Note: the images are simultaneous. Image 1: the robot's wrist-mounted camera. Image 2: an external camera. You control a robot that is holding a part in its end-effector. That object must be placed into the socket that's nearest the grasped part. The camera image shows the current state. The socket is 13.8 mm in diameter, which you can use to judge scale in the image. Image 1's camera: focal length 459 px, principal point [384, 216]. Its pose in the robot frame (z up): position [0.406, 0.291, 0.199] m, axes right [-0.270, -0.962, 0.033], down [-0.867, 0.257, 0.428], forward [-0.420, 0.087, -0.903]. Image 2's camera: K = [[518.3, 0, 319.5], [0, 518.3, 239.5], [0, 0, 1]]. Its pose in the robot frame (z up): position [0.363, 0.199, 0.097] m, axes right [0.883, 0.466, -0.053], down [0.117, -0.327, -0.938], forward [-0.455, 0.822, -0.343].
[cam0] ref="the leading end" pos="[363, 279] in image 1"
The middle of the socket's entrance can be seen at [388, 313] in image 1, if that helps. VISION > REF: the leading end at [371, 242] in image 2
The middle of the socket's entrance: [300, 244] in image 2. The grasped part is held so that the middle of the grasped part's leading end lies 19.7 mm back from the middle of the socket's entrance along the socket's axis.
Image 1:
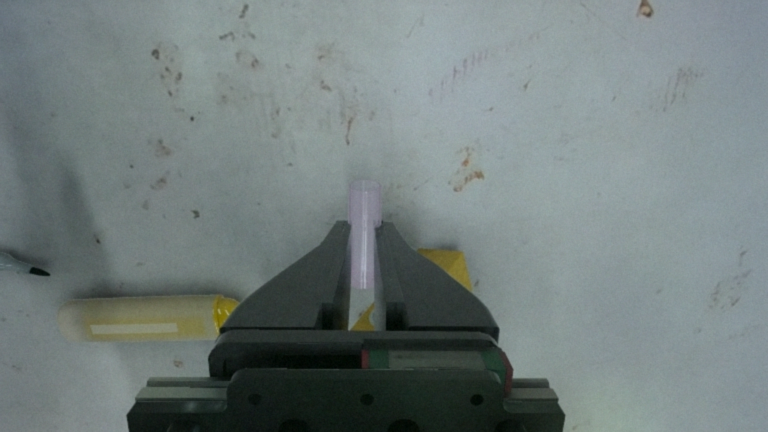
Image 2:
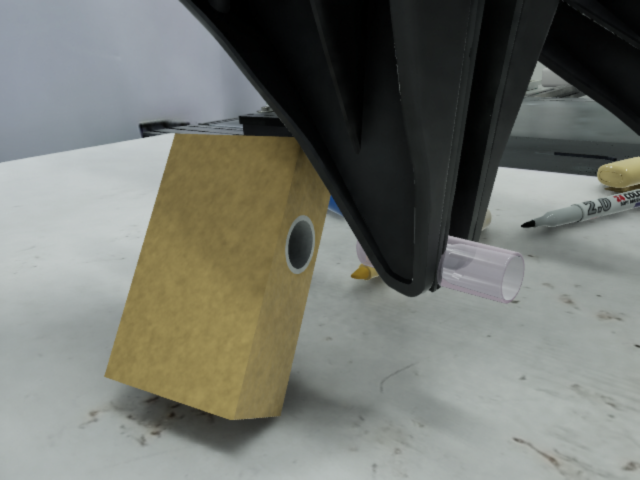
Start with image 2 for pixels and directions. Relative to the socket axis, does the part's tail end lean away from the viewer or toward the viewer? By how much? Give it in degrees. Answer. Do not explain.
16° toward
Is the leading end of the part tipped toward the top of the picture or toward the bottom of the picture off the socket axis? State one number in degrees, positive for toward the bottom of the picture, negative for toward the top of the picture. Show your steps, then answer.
Leading end at [371, 242]
30 mm back along its center line: [471, 267]
If it were straight, that would be at [485, 256]
The difference has a component of 12.9 px toward the bottom of the picture
At about 4.2 px/mm, that's 12.9 / 4.2 = 3.1 mm
Its tail end leans asin(3.1 / 30) = 6° that way, so its leading end points toward the top of the picture
Answer: -6
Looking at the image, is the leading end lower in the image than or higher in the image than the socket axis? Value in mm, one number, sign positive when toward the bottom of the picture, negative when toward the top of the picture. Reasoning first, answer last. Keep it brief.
Leading end at [371, 242], socket at [300, 244]
Gap along the axis ≈ 19.7 mm
Pushed straight in, it lands at [308, 234]
Its miss has a component of 11.5 px toward the top of the picture
Scale that way ≈ 3.51 px/mm
Offset = 11.5 / 3.51 = 3.3 mm
Answer: -3.3
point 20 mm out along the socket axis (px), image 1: [374, 274]
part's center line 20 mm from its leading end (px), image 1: [364, 234]
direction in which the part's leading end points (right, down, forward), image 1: [-0.03, 0.90, 0.44]
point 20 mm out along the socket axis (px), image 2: [366, 253]
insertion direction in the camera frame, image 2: [-0.88, -0.12, 0.45]
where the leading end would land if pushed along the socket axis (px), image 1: [377, 318]
